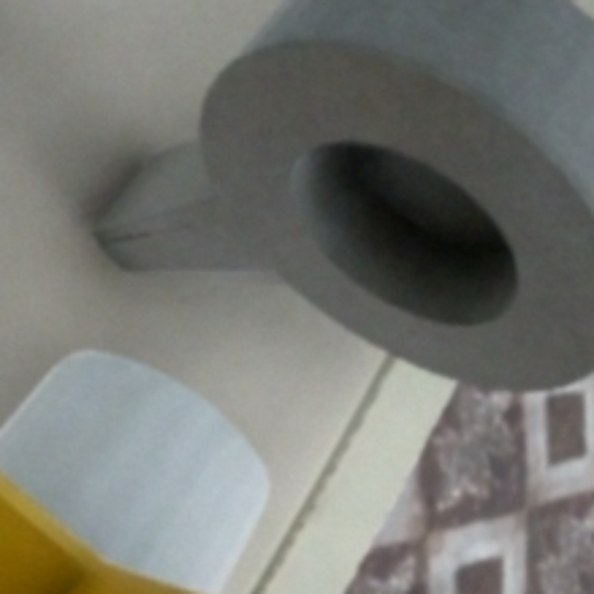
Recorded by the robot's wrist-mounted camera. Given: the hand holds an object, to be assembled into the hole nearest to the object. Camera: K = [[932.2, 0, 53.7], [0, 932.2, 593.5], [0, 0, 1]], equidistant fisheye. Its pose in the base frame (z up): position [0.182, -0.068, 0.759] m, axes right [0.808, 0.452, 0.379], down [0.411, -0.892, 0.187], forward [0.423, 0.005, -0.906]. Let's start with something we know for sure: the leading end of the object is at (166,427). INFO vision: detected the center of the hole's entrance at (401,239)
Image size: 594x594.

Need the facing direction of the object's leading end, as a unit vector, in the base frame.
[0.18, 0.98, -0.09]
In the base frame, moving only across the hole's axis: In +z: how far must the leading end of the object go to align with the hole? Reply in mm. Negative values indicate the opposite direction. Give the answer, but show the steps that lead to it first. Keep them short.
Move right ≈ 7.5 mm, along [0.88, -0.13, 0.46]
Move away from the camera ≈ -3.4 mm, along [0.46, -0.07, -0.89]
z: 7.5 × 0.46 + -3.4 × -0.89 = 6.5 mm
Final answer: 6.5
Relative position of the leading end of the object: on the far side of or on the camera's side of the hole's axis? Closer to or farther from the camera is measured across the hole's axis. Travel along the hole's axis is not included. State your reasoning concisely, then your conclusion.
Leading end at (166,427), hole at (401,239)
Gap along the axis ≈ 25.4 mm
Pushed straight in, it lands at (318,207)
Its miss has a component of 20.5 px away from the camera
Scale that way ≈ 6.02 px/mm
Offset = 20.5 / 6.02 = 3.4 mm
Final answer: Far side
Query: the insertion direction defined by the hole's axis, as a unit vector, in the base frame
[0.15, 0.99, 0.00]
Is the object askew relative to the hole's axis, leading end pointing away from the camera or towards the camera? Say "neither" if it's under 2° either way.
Away
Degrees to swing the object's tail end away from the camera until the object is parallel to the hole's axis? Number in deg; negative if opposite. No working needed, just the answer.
5
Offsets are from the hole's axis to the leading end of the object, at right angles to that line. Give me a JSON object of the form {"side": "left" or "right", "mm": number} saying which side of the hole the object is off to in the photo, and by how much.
{"side": "left", "mm": 7.5}
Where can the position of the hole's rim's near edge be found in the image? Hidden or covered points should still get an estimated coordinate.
(448,177)
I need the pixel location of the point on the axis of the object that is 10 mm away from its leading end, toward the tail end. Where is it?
(99,526)
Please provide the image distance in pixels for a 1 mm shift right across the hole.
11.7
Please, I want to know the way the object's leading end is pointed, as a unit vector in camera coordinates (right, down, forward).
[0.55, -0.82, 0.16]
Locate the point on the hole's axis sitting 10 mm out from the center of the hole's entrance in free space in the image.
(348,322)
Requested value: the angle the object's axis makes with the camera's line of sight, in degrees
68°
